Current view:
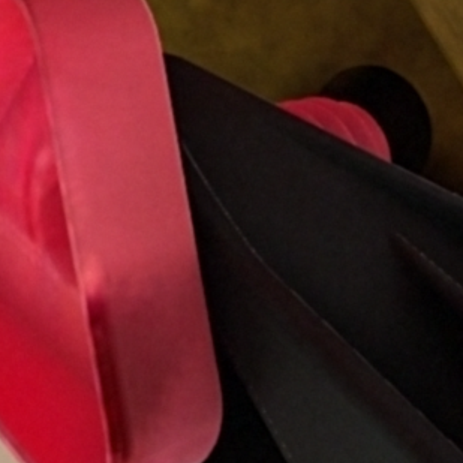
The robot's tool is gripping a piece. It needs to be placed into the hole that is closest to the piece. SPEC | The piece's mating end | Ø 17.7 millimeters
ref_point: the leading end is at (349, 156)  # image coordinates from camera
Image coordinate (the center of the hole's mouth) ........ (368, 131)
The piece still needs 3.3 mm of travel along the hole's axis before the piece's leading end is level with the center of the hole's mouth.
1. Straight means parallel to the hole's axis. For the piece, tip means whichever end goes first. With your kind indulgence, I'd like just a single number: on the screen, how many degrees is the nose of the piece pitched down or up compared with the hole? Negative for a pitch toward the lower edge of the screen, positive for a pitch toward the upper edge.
-4°
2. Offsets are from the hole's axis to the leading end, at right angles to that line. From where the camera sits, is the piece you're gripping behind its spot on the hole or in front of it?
Behind
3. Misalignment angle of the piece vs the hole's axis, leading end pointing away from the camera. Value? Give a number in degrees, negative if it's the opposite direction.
-10
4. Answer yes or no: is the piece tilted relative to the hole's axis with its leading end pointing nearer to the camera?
yes
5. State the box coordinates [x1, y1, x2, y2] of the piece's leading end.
[307, 100, 396, 212]
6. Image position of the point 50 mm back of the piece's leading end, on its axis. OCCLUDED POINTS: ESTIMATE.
(30, 235)
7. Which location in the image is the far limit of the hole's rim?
(315, 150)
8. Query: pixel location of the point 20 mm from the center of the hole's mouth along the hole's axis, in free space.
(293, 156)
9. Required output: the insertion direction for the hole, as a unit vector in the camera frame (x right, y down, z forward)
[0.58, -0.17, 0.80]
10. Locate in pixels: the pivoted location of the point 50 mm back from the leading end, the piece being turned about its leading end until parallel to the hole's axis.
(91, 253)
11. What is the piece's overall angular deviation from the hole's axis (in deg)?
11 degrees
